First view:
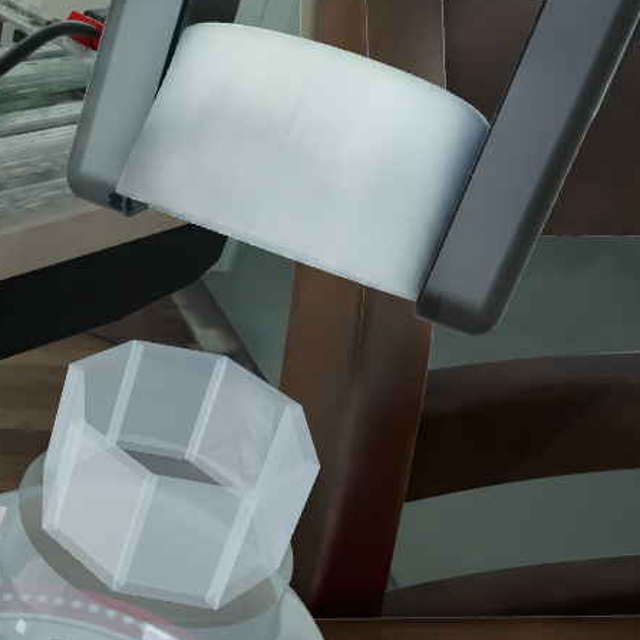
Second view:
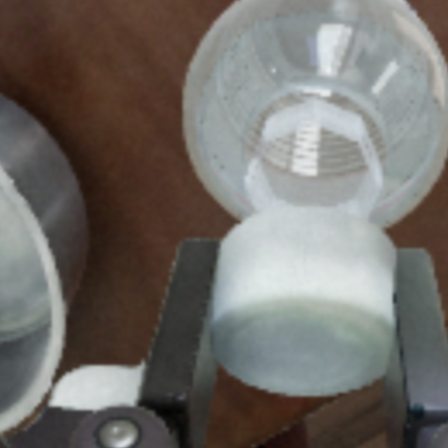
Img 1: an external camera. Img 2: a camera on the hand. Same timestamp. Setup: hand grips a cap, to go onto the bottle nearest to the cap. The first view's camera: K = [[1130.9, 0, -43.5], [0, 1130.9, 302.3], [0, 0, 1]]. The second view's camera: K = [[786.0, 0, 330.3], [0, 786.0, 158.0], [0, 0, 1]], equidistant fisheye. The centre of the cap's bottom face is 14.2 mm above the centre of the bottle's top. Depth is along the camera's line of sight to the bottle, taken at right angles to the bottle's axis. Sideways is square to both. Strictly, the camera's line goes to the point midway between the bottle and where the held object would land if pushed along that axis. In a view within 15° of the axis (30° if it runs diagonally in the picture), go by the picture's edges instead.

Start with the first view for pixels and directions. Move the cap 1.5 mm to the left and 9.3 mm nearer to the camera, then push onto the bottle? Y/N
No. Swing the cap's back end 3° to the left and 25° nearer to the camera, pivoting on its leading end. Then make that move, and guide it straight on.
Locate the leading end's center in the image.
[264, 246]
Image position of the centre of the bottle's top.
[191, 413]
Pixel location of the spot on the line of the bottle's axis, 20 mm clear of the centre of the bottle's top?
[253, 225]
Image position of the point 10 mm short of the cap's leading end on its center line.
[304, 145]
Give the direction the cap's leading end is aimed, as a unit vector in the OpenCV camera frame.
[-0.34, 0.93, 0.12]
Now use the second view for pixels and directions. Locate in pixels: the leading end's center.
[308, 266]
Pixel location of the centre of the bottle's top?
[312, 183]
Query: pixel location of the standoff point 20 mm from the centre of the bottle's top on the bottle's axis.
[309, 227]
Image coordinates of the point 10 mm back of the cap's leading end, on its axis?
[306, 316]
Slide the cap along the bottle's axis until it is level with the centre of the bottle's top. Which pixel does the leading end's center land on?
[310, 232]
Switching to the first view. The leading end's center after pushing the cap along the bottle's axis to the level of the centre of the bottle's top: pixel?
[222, 370]
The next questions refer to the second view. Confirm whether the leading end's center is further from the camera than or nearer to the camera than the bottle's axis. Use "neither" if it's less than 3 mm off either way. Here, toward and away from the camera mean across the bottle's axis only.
further
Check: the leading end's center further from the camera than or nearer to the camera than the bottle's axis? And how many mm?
9.4 mm further
